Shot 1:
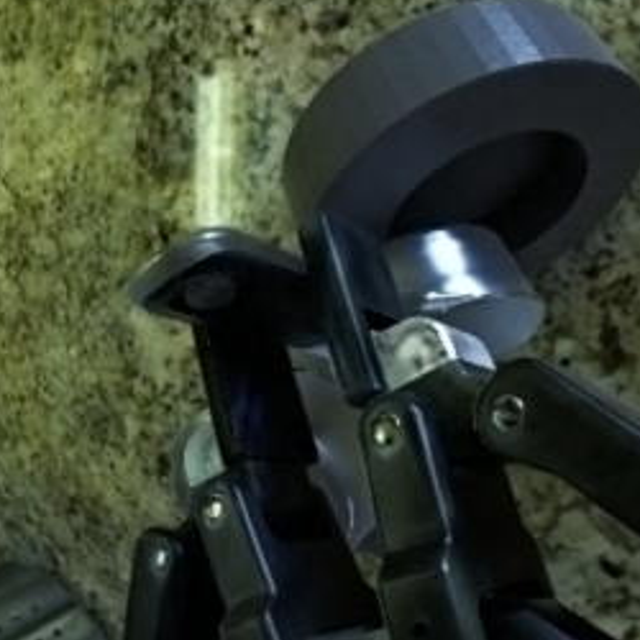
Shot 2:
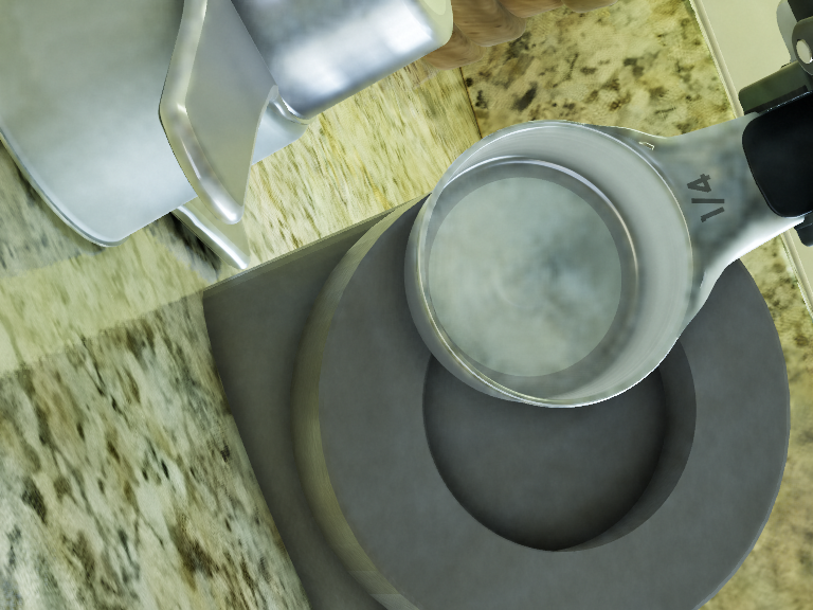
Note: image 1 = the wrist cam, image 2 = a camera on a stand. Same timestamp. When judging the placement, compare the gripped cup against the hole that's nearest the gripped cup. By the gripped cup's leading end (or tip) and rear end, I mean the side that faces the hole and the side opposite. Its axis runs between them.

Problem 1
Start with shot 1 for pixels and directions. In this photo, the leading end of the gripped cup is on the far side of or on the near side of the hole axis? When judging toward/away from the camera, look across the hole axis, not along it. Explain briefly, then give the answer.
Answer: Shot 1: leading end at (413, 276), hole at (491, 209)
Shot 2: leading end at (524, 276), hole at (561, 406)
Let g be the gap along the axis, d the offset away from shot 1's camera, and s the offset to the right in shot 1
s ≈ -28.3 mm
In shot 1 it looks 6.2 mm out along the axis: 0.86 g + 0.51 d + 0.04 s = 6.2
In shot 2 it looks -2.9 mm out along the axis: 0.34 g - 0.94 d - 0.06 s = -2.9
Solving: g = 4.6 mm, d = 6.6 mm
So: far side

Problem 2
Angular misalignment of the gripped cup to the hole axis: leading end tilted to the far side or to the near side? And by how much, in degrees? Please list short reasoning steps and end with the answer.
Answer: Leading end at (413, 276)
10 mm back along its center line: (425, 305)
If it were straight, that would be at (425, 304)
The difference has a component of 0.8 px to the far side
At about 1.57 px/mm, that's 0.8 / 1.57 = 0.5 mm
Its rear end leans asin(0.5 / 10) = 3° that way, so its leading end points to the near side
So: 3° to the near side

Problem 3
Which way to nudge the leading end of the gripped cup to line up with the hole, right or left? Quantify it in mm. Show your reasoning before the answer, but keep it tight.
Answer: Leading end at (413, 276), hole at (491, 209)
Gap along the axis ≈ 4.8 mm
Pushed straight in, it lands at (407, 263)
Its miss has a component of 99.2 px left
Scale that way ≈ 3.51 px/mm
Offset = 99.2 / 3.51 = 28.3 mm
So: 28.3 mm right
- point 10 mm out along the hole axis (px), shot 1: (506, 236)
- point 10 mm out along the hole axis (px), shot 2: (577, 403)
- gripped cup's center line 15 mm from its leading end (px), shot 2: (544, 268)
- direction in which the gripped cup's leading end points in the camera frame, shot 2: [-0.23, 0.11, 0.97]
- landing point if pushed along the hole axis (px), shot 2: (517, 279)
